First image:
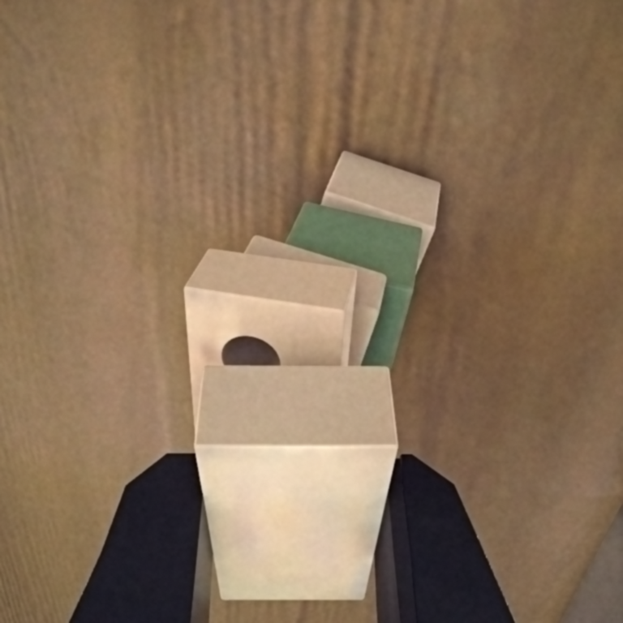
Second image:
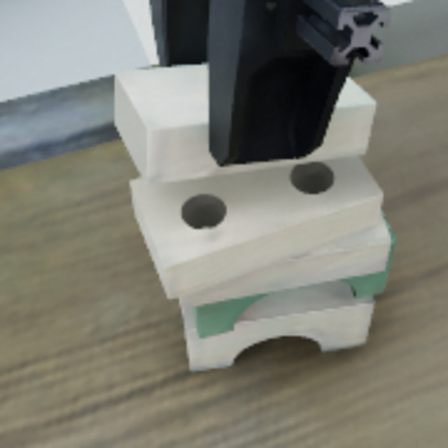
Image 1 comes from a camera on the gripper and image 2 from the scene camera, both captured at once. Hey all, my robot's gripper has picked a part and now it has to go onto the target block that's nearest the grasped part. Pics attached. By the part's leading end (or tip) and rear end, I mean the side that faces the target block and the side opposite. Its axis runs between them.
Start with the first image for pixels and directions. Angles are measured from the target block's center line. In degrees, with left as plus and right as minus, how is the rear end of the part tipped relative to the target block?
-15°
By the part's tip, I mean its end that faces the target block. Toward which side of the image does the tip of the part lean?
Left
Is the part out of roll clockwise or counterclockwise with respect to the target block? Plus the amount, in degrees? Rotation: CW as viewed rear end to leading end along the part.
0°
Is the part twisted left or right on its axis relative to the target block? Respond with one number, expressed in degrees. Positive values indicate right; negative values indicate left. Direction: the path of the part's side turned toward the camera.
0
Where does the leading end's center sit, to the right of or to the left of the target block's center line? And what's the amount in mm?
8.3 mm right
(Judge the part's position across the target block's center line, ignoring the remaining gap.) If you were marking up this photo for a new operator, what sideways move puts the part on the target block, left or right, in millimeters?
Left, 8.3 mm
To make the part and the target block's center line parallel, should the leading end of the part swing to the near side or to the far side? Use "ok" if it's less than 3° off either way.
far side
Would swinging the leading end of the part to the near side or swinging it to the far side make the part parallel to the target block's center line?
far side
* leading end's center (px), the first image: [294, 461]
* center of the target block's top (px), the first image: [262, 420]
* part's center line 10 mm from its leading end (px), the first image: [294, 510]
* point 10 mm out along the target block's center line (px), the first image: [248, 457]
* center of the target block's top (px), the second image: [255, 187]
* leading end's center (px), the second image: [240, 139]
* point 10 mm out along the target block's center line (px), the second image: [255, 161]
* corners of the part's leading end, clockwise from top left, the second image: [113, 124], [316, 102], [368, 155], [145, 186]
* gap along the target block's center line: 9.5 mm
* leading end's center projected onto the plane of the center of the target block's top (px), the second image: [240, 164]
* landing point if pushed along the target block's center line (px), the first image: [304, 426]
